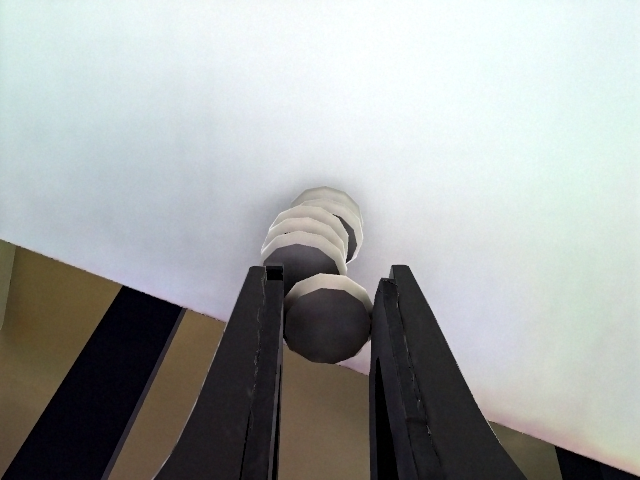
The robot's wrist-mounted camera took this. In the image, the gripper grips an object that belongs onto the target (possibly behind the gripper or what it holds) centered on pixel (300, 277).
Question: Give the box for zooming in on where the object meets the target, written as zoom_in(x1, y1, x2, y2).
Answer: zoom_in(190, 170, 460, 440)
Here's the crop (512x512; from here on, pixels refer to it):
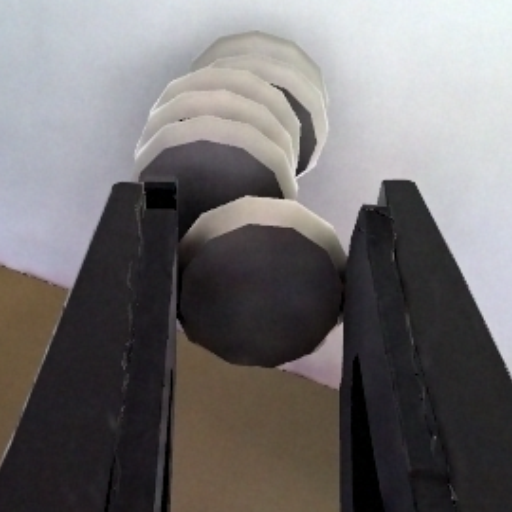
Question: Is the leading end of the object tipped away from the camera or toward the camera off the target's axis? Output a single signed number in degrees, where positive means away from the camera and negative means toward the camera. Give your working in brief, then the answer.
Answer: If it were straight, the object would be seen about 40° from end-on
It's seen about 28° from end-on
Its back end leans 40 - 28 = 12° toward the camera, so its leading end points away from the camera
Answer: 12
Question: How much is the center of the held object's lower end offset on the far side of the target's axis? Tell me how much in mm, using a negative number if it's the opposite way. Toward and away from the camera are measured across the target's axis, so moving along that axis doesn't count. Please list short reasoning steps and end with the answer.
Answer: Leading end at (259, 273), target at (210, 204)
Gap along the axis ≈ 8.0 mm
Pushed straight on, it lands at (268, 220)
Its miss has a component of 4.0 px away from the camera
Scale that way ≈ 8.37 px/mm
Offset = 4.0 / 8.37 = 0.5 mm
Answer: 0.5
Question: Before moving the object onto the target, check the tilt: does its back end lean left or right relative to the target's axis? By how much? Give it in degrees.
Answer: Right, 6 degrees
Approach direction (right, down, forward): [0.12, -0.54, 0.84]
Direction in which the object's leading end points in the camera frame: [-0.02, -0.36, 0.93]
